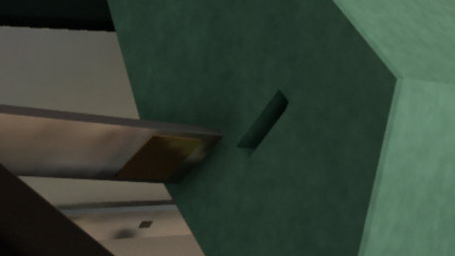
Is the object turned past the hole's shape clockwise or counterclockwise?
clockwise
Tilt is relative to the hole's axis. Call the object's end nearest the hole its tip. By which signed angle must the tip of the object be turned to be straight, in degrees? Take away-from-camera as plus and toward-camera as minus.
-10°
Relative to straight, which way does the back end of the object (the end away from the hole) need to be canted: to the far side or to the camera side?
Far side
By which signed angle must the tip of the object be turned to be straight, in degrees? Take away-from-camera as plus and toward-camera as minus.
-10°
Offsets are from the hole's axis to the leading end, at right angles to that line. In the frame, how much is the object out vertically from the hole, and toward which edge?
4.2 mm, toward the bottom edge
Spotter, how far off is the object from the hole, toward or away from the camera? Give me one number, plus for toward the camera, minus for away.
-9.0 mm
